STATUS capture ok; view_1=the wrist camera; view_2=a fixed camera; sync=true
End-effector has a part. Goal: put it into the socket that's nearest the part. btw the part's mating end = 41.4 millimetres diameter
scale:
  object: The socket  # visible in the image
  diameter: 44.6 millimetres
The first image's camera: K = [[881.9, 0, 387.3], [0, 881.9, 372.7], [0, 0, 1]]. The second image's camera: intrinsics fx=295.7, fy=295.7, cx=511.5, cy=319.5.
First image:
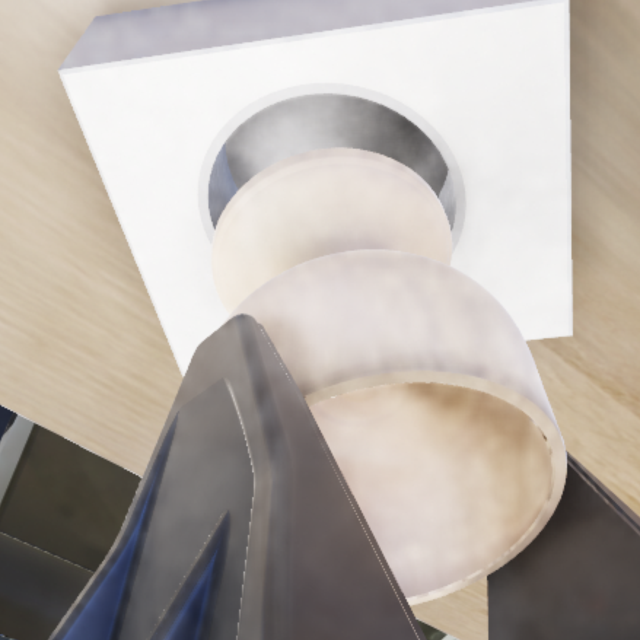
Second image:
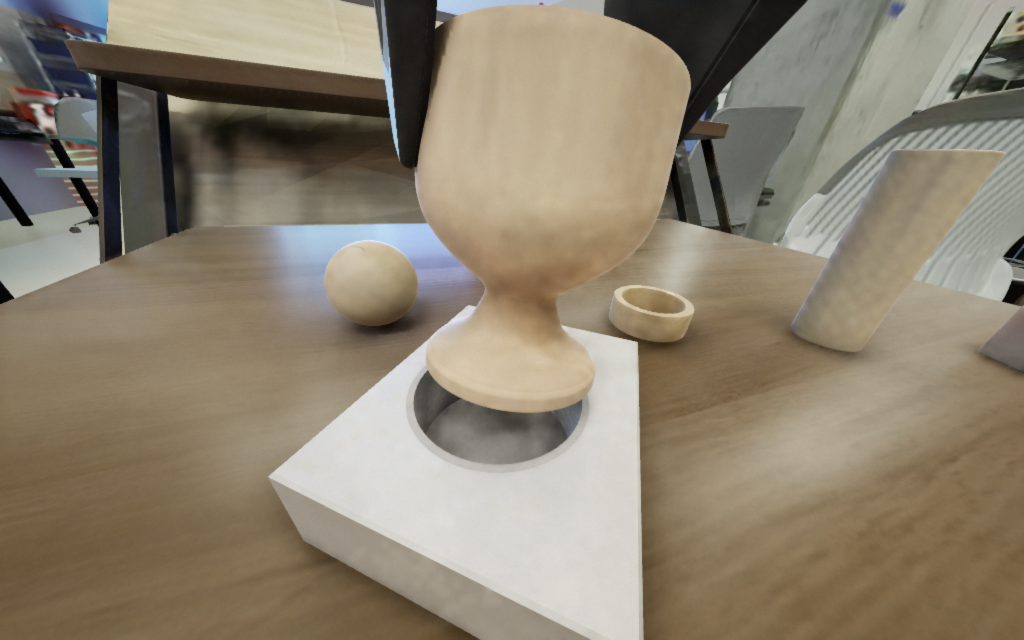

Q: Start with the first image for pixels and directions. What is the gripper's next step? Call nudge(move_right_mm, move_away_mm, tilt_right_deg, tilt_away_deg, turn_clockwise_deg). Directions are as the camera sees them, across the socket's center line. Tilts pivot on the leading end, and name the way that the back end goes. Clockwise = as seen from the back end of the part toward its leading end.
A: nudge(-0.8, -2.5, -11, 1, 0)
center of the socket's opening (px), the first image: (332, 210)
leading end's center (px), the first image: (332, 254)
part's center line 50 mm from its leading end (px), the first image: (380, 466)
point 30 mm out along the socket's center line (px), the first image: (321, 313)
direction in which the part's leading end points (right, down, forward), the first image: [-0.17, -0.66, 0.73]
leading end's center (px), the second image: (510, 361)
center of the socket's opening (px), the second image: (499, 389)
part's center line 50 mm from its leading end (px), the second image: (545, 133)
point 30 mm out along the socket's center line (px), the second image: (503, 286)
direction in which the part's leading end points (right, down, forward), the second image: [-0.14, 0.93, 0.33]
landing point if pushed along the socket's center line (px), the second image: (508, 391)
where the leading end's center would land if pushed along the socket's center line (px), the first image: (335, 222)
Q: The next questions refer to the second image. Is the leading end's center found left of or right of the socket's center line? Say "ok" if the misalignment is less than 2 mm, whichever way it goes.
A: right
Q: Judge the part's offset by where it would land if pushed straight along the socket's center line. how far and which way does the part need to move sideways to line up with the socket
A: 2.5 mm left
